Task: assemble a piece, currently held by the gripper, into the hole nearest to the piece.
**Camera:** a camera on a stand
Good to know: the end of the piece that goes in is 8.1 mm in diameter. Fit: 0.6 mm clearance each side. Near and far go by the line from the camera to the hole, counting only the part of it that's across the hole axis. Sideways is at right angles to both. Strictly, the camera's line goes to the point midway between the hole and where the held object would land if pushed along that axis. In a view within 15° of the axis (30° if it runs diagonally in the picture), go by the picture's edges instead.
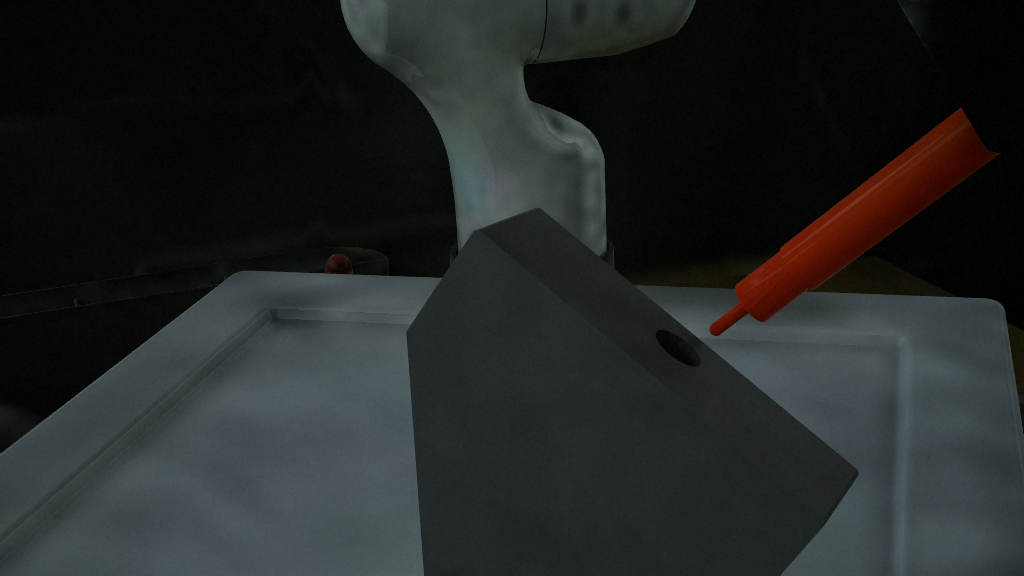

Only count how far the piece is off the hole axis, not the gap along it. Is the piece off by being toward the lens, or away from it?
Away from the lens, 9.6 mm.
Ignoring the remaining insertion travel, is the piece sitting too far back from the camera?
Yes.
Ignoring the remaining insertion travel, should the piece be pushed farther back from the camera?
No.
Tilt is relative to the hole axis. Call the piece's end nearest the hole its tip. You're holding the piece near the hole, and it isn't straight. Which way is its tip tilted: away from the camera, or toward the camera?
away
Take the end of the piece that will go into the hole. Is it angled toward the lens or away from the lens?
Away from the lens
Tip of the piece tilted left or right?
Left
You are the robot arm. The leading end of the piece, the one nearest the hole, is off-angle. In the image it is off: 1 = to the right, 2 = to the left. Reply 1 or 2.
2
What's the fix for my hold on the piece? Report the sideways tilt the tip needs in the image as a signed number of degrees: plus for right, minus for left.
13.6°
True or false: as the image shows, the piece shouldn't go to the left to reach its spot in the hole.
False
